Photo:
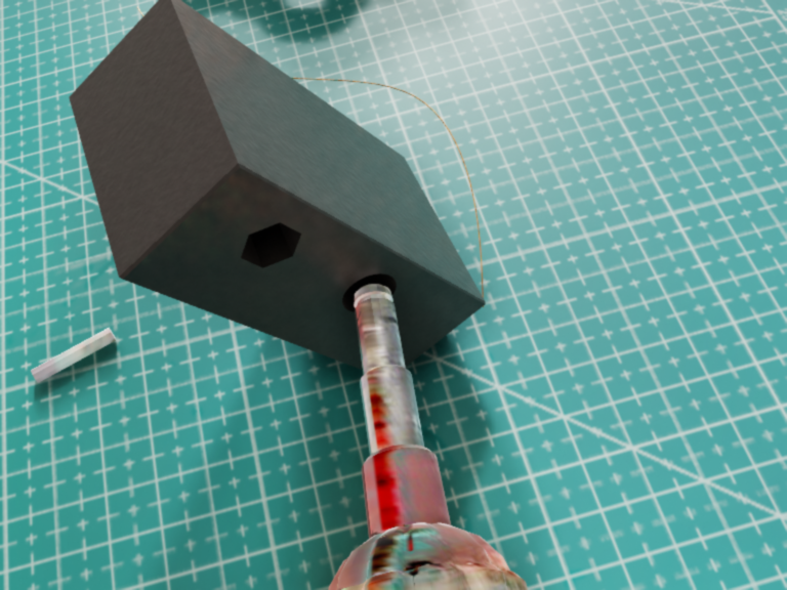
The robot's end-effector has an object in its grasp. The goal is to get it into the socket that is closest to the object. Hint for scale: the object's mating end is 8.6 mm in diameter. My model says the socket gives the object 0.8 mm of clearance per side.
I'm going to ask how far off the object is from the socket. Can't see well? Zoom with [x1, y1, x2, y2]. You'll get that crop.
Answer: [240, 210, 500, 470]
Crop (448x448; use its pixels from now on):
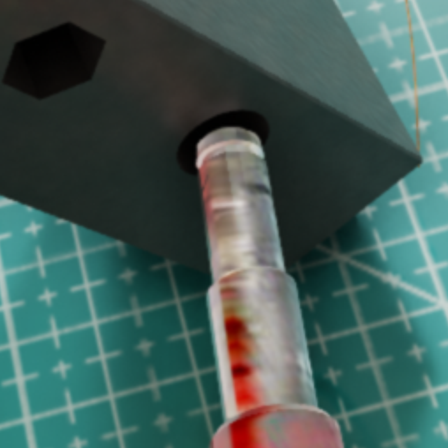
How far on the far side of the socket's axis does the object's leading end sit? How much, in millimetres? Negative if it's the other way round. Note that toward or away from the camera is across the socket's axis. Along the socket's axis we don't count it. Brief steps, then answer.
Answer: Leading end at [227, 142], socket at [223, 143]
Gap along the axis ≈ 1.3 mm
Pushed straight in, it lands at [222, 132]
Its miss has a component of 10.6 px nearer to the camera
Scale that way ≈ 5.61 px/mm
Offset = 10.6 / 5.61 = 1.9 mm
=> -1.9
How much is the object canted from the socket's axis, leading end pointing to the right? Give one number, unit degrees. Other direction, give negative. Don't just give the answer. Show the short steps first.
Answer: Leading end at [227, 142]
30 mm back along its center line: [270, 410]
If it were straight, that would be at [344, 388]
The difference has a component of 76.4 px to the left
At about 11.06 px/mm, that's 76.4 / 11.06 = 6.9 mm
Its rear end leans asin(6.9 / 30) = 13° that way, so its leading end points to the right
=> +13
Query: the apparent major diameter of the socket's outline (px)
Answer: 99 px
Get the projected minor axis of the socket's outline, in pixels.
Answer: 56 px
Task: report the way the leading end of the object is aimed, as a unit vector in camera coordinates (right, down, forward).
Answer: [-0.14, -0.81, 0.57]
